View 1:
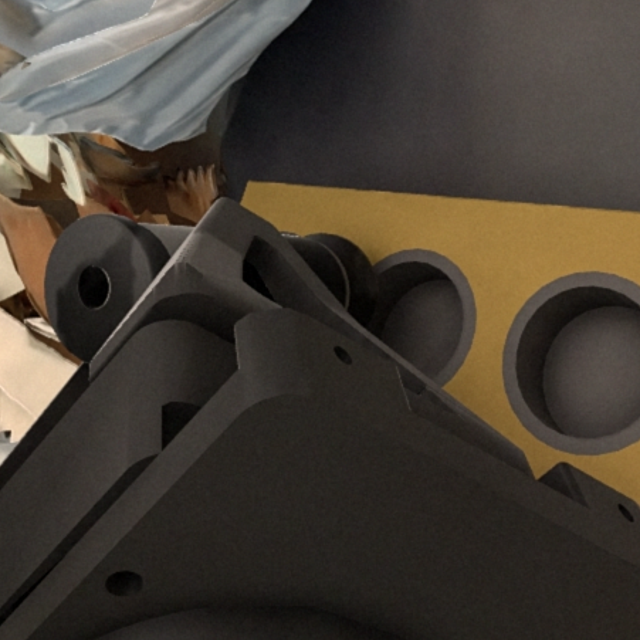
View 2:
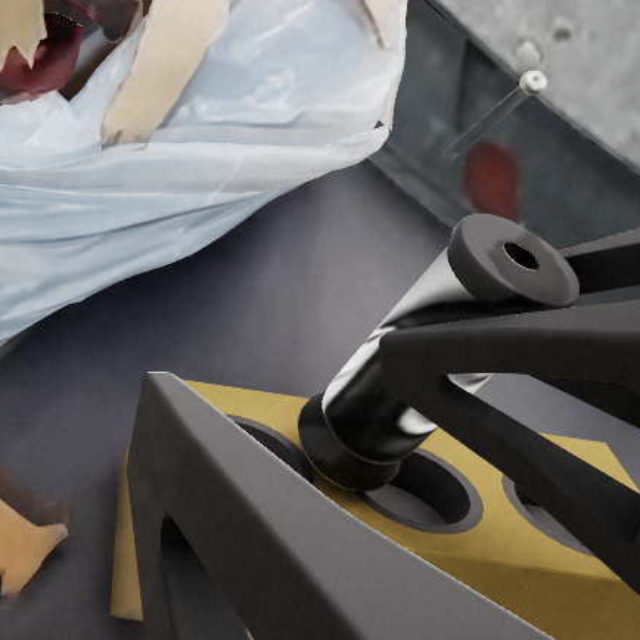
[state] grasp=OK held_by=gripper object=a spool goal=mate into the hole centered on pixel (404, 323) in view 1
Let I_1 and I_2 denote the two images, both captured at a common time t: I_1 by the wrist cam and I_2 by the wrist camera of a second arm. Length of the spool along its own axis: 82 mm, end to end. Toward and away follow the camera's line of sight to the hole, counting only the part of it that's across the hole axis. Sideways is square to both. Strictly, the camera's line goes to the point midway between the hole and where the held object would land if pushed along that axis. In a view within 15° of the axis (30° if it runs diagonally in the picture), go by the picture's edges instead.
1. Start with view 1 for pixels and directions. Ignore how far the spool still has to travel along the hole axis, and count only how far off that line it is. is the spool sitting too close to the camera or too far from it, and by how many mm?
too far from the camera, 19.4 mm
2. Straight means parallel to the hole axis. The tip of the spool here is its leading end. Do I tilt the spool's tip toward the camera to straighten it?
Yes.
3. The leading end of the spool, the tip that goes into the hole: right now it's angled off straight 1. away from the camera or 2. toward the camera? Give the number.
1
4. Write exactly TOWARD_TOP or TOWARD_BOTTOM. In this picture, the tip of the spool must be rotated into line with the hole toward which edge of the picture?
TOWARD_BOTTOM
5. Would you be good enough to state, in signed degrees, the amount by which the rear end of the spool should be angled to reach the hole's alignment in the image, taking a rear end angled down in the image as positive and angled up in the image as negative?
-14°
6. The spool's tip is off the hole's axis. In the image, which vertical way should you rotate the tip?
Down
